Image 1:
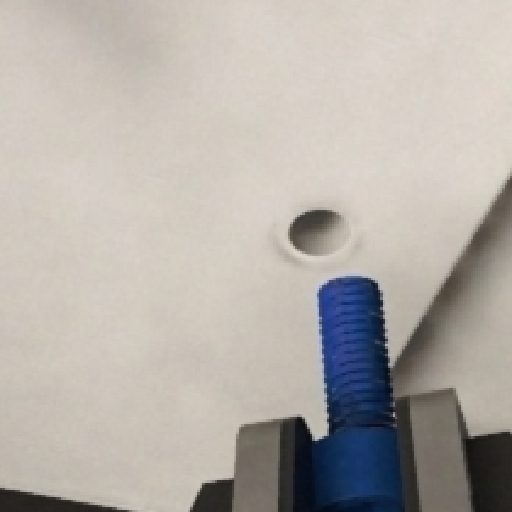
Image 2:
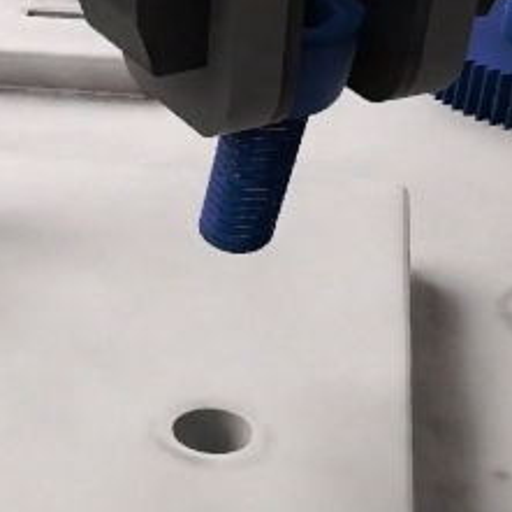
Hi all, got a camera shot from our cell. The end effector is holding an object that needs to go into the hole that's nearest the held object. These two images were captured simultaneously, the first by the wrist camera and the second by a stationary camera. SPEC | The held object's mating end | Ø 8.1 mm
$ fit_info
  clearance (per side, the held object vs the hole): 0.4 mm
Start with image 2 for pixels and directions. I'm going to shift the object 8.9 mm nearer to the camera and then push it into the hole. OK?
No. Tilt the object's tail end 7 deg to the left and 17 deg further from the camera, pivoting on its leading end. Then make that move, and push it straight in.
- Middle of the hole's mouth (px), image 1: [319, 233]
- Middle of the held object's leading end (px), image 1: [349, 290]
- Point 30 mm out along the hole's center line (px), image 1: [329, 394]
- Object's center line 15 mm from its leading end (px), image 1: [359, 403]
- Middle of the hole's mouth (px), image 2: [213, 429]
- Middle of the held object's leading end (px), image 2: [234, 230]
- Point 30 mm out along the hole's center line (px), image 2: [237, 177]
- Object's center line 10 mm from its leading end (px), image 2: [254, 158]
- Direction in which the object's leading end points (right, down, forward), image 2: [-0.07, 0.57, 0.82]
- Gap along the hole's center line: 20.2 mm
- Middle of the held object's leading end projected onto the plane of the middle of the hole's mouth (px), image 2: [219, 388]
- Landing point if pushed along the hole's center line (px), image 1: [341, 189]
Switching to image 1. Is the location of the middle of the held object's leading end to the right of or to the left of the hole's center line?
Right
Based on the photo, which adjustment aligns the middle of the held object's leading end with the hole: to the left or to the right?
Left
